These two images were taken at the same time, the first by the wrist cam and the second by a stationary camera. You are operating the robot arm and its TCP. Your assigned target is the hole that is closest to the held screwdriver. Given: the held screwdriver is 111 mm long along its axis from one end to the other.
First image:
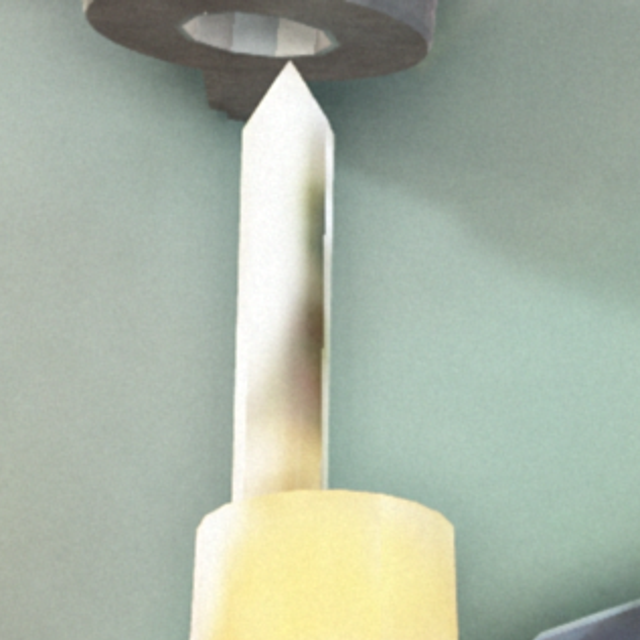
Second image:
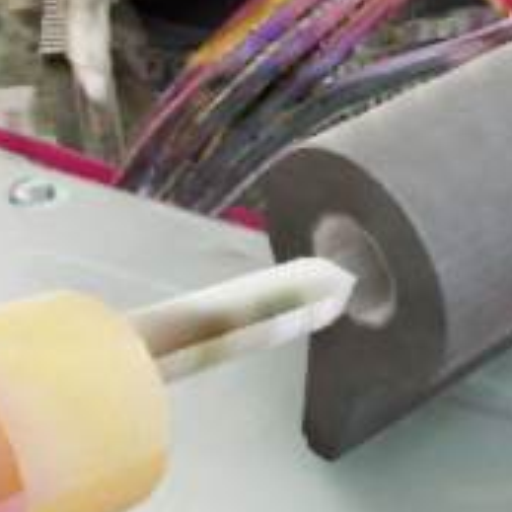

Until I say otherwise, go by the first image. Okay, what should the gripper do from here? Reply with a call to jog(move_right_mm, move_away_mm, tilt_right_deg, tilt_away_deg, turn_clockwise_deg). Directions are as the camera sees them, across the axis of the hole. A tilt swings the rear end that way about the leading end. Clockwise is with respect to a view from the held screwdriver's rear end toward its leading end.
jog(-2.2, 2.2, -4, 18, 0)
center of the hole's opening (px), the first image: [257, 35]
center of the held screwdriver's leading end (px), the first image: [289, 60]
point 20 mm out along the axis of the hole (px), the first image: [227, 353]
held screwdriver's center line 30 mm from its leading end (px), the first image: [281, 515]
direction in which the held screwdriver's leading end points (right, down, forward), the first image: [0.02, -0.98, 0.22]
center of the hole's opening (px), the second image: [352, 270]
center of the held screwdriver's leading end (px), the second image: [356, 277]
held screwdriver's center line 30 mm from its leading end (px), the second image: [69, 377]
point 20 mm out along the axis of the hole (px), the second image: [151, 382]
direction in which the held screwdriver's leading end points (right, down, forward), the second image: [0.49, -0.21, 0.84]
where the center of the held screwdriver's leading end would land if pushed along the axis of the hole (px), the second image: [374, 267]
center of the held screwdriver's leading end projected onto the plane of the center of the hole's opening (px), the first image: [292, 29]
